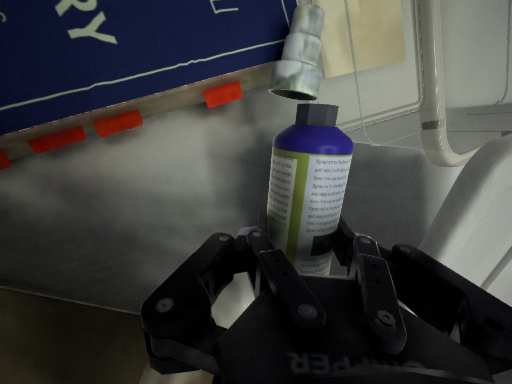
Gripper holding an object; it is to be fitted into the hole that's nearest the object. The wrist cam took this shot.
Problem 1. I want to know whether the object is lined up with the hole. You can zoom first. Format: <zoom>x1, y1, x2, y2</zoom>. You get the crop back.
<zoom>210, 70, 430, 290</zoom>
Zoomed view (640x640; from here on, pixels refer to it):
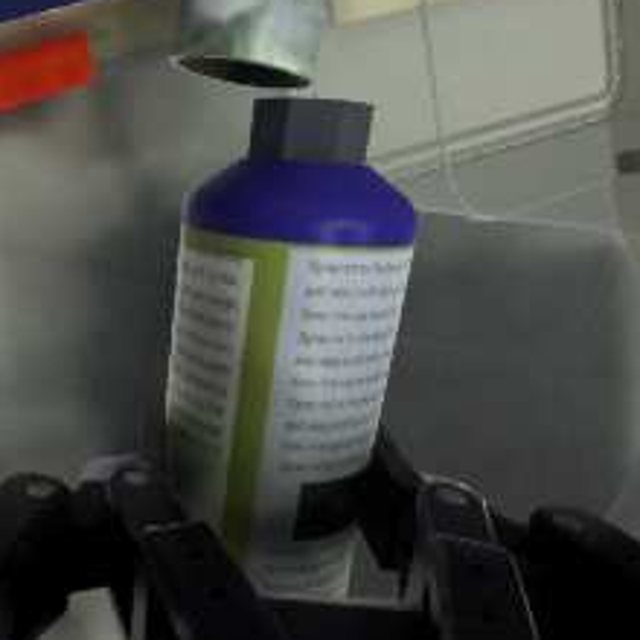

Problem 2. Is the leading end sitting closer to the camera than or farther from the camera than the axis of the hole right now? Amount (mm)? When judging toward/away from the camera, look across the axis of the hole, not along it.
Unclear from this view: probably between 6.0 mm closer and 9.0 mm farther. I'd look again from closer, or from another side.
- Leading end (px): [312, 103]
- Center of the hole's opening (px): [238, 72]
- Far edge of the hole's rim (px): [239, 83]
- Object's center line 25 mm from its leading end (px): [295, 223]
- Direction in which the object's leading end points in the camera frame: [0.06, -0.95, -0.31]
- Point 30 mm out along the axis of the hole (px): [208, 213]
